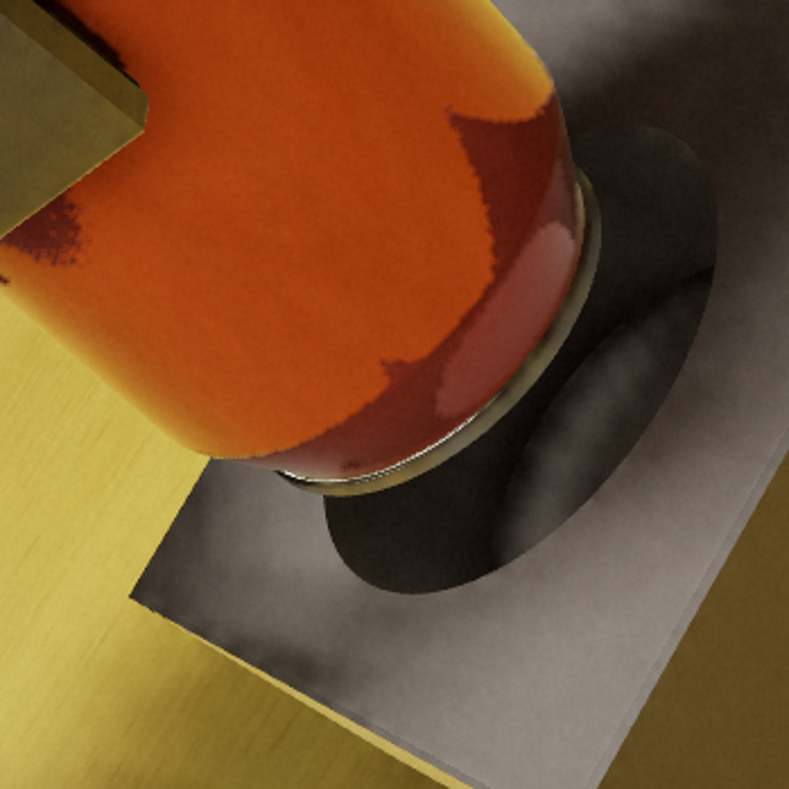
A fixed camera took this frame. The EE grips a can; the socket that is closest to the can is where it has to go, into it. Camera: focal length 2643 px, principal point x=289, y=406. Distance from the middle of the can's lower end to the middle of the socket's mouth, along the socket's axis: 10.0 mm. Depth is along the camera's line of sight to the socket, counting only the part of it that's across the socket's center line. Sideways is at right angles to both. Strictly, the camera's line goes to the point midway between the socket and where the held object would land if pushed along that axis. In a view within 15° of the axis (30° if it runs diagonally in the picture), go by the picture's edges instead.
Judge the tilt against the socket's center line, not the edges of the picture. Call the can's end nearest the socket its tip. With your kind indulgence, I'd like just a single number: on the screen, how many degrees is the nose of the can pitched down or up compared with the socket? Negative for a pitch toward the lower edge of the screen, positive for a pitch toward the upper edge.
-7°
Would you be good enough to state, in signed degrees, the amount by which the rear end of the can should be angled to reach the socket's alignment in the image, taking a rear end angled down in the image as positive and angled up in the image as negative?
+7°
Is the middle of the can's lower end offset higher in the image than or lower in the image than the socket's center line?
Lower
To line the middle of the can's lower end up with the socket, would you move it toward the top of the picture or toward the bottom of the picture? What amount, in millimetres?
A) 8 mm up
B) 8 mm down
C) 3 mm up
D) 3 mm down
C
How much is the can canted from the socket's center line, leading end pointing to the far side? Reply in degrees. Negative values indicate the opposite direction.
4
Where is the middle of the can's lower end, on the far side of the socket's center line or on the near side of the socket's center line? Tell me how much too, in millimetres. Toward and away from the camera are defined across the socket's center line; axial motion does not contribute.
Far side, 5 mm
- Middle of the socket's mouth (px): x=509, y=353
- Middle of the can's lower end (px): x=424, y=319
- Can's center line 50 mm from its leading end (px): x=164, y=65
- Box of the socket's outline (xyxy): [323, 124, 716, 594]
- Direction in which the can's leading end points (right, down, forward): [0.62, 0.57, 0.54]
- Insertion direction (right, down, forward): [0.73, 0.49, 0.47]
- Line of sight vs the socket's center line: 58°
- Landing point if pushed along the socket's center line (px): x=480, y=359
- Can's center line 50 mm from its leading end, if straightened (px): x=119, y=100
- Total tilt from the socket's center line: 8°
